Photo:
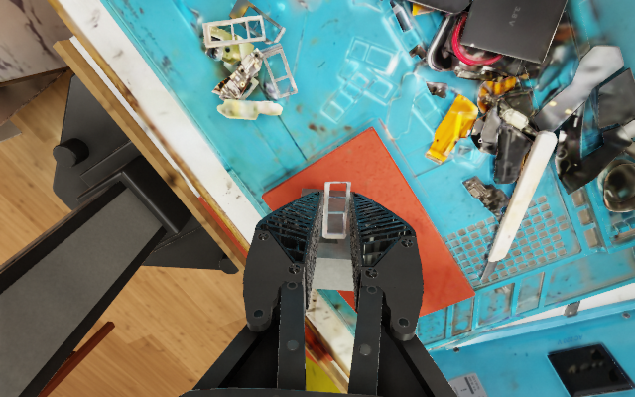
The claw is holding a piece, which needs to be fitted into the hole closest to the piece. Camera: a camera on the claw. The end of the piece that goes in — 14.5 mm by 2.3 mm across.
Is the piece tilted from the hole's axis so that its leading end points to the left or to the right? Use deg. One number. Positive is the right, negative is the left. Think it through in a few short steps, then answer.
Leading end at x=333, y=238
30 mm back along its center line: x=337, y=192
If it were straight, that would be at x=338, y=193
The difference has a component of 0.9 px to the left
At about 1.79 px/mm, that's 0.9 / 1.79 = 0.5 mm
Its tail end leans asin(0.5 / 30) = 1° that way, so its leading end points to the right
Answer: 1
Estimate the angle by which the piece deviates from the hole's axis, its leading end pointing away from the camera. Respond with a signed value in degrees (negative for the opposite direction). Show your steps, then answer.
Leading end at x=333, y=238
30 mm back along its center line: x=337, y=192
If it were straight, that would be at x=338, y=193
The difference has a component of 1.9 px further from the camera
At about 0.83 px/mm, that's 1.9 / 0.83 = 2.3 mm
Its tail end leans asin(2.3 / 30) = 4° that way, so its leading end points nearer to the camera
Answer: -4
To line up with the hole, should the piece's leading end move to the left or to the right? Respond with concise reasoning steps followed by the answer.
Leading end at x=333, y=238, hole at x=322, y=239
Gap along the axis ≈ 2.3 mm
Pushed straight in, it lands at x=333, y=241
Its miss has a component of 11.3 px to the right
Scale that way ≈ 1.66 px/mm
Offset = 11.3 / 1.66 = 6.8 mm
Answer: Left
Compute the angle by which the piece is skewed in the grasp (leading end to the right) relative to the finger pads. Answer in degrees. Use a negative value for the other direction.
-2
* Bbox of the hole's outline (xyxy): [307, 235, 338, 243]
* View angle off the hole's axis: 55°
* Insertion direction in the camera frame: [-0.06, 0.87, 0.48]
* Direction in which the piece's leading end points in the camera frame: [-0.04, 0.91, 0.41]
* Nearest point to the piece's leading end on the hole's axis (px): x=322, y=236
